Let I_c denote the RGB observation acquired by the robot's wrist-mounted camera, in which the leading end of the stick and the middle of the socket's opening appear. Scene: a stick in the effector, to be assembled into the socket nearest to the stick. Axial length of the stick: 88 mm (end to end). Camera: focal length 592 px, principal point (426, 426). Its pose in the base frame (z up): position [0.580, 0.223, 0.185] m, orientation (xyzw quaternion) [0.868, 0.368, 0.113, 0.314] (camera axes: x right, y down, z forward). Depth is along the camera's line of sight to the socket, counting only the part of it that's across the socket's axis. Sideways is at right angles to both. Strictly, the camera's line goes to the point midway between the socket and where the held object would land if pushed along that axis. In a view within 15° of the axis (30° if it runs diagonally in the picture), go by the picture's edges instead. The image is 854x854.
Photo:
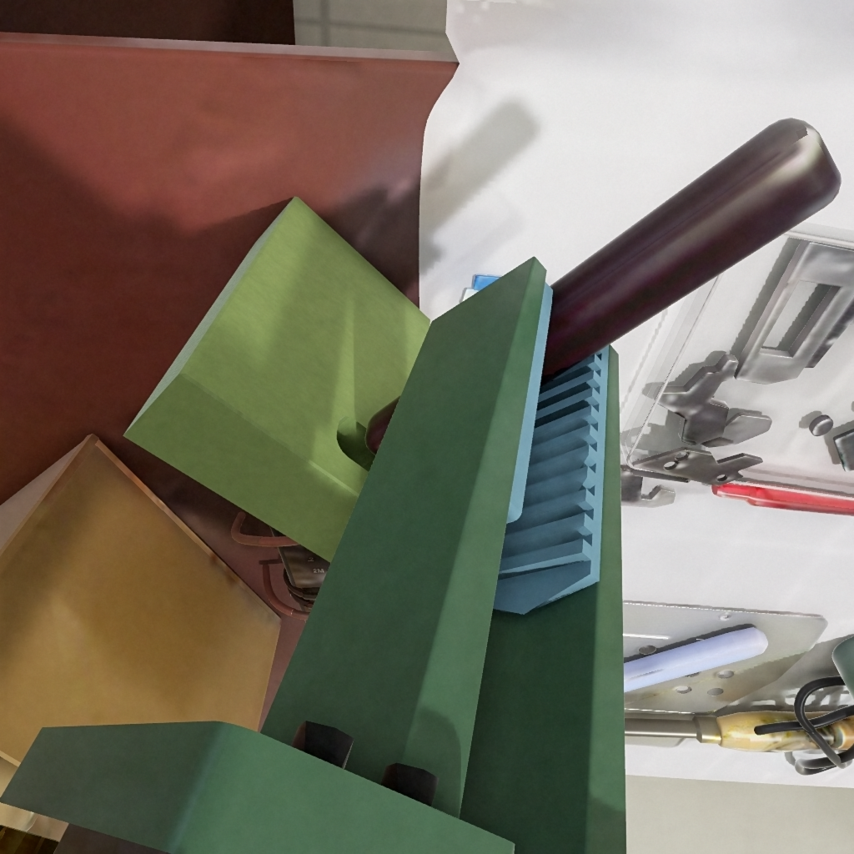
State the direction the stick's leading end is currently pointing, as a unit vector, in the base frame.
[-0.03, -1.00, -0.04]
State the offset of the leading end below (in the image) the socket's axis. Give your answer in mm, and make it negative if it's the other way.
+2.7
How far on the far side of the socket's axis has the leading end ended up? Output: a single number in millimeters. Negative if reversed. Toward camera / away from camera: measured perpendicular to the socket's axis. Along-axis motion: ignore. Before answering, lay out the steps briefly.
Leading end at (381, 450), socket at (364, 447)
Gap along the axis ≈ 0.6 mm
Pushed straight in, it lands at (379, 451)
Its miss has a component of 9.4 px away from the camera
Scale that way ≈ 2.66 px/mm
Offset = 9.4 / 2.66 = 3.5 mm
So: +3.5
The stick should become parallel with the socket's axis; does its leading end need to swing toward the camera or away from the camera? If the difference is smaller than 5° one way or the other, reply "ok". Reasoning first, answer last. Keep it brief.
Leading end at (381, 450)
50 mm back along its center line: (587, 309)
If it were straight, that would be at (581, 298)
The difference has a component of 1.1 px toward the camera
At about 0.98 px/mm, that's 1.1 / 0.98 = 1.1 mm
Its rear end leans asin(1.1 / 50) = 1° that way, so its leading end points away from the camera
So: ok
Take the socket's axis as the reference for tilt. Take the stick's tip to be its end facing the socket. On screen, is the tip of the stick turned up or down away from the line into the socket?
up
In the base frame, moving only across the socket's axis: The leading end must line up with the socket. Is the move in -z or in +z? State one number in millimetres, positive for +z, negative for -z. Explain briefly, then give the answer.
Move down in the image ≈ -2.7 mm, along [0.89, 0.00, 0.46]
Move away from the camera ≈ -3.5 mm, along [0.46, 0.00, -0.89]
z: -2.7 × 0.46 + -3.5 × -0.89 = 1.9 mm
So: +1.9
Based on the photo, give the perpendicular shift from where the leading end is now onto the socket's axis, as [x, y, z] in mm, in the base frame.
[-4.0, 0.0, 1.9]
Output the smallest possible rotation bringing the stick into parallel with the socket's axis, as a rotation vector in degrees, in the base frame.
[-2, 0, 2]
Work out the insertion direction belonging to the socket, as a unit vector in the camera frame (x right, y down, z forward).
[-0.71, 0.53, 0.46]
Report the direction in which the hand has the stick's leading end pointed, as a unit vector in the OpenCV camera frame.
[-0.73, 0.49, 0.48]
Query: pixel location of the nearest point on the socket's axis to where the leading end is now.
(366, 445)
